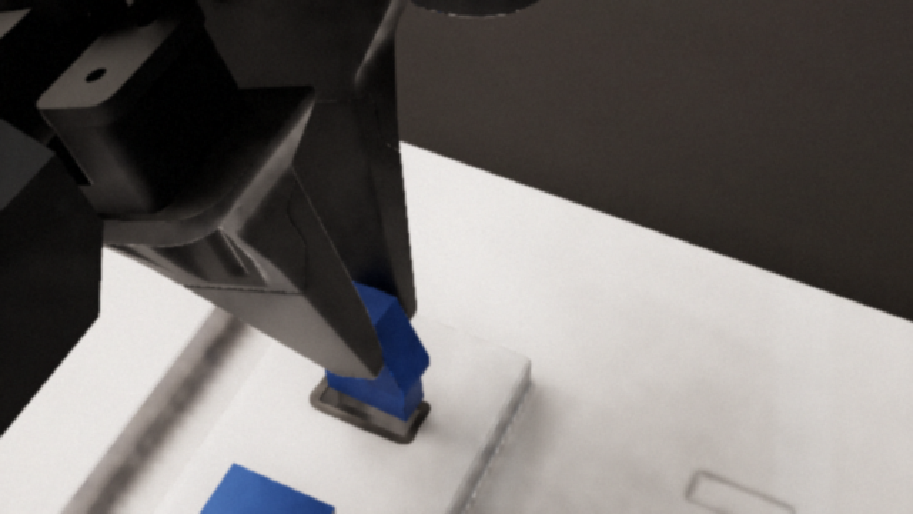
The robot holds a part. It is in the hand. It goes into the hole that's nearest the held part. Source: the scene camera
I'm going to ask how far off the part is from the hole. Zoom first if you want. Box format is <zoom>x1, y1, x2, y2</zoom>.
<zoom>240, 260, 470, 490</zoom>
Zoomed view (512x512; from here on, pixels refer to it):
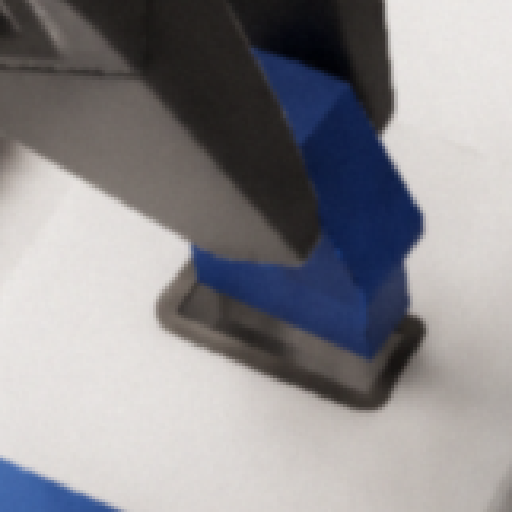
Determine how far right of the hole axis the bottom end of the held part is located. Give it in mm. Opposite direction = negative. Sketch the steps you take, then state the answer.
Leading end at (303, 293), hole at (289, 322)
Gap along the axis ≈ 2.4 mm
Pushed straight in, it lands at (304, 308)
Its miss has a component of 15.8 px right
Scale that way ≈ 11.23 px/mm
Offset = 15.8 / 11.23 = 1.4 mm
Final answer: 1.4
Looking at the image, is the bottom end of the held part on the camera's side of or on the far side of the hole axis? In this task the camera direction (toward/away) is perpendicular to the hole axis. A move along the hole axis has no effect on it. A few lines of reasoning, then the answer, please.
Leading end at (303, 293), hole at (289, 322)
Gap along the axis ≈ 2.4 mm
Pushed straight in, it lands at (304, 308)
Its miss has a component of 12.9 px away from the camera
Scale that way ≈ 9.38 px/mm
Offset = 12.9 / 9.38 = 1.4 mm
Final answer: Far side
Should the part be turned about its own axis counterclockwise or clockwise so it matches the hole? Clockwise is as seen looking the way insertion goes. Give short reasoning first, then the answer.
Across its leading end, its midline runs from (217, 254) to (391, 333)
Matched to the hole, that would run from (213, 260) to (395, 327)
So it's rolled about 5° clockwise
Final answer: Counterclockwise
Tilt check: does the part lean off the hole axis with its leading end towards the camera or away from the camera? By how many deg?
3° towards
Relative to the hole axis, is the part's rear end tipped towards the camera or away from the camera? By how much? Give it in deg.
3° away
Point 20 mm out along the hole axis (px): (279, 190)
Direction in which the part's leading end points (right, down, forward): [0.06, 0.67, 0.74]
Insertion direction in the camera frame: [-0.01, 0.64, 0.77]
